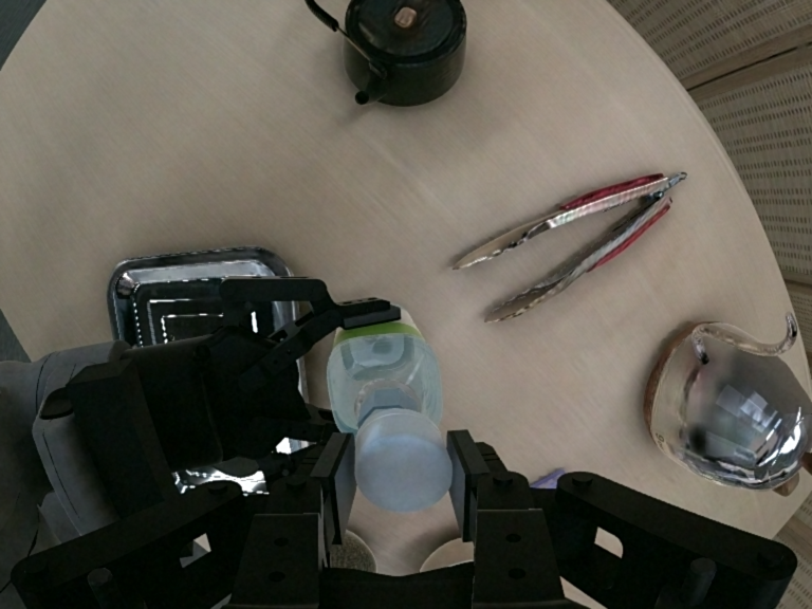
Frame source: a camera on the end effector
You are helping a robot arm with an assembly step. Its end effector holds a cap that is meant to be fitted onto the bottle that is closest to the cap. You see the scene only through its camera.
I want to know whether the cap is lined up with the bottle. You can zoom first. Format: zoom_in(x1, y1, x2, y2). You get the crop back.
zoom_in(290, 320, 450, 480)
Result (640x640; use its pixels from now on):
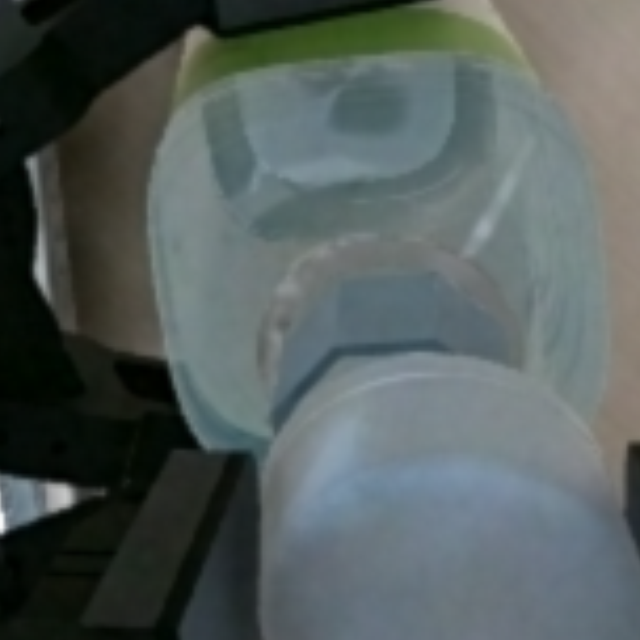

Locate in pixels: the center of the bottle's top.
(395, 449)

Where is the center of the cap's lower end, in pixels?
(435, 509)

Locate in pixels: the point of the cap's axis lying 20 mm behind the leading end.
(434, 635)

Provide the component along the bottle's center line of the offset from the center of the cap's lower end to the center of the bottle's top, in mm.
22.9 mm

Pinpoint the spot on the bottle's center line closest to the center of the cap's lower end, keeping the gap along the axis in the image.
(390, 571)

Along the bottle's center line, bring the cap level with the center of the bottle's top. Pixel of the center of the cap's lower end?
(434, 391)

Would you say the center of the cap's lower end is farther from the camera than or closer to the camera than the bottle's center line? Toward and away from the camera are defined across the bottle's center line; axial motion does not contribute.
closer

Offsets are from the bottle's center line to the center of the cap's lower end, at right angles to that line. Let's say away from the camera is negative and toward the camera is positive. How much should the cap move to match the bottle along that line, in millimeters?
-7.1 mm

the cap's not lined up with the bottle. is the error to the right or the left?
to the right
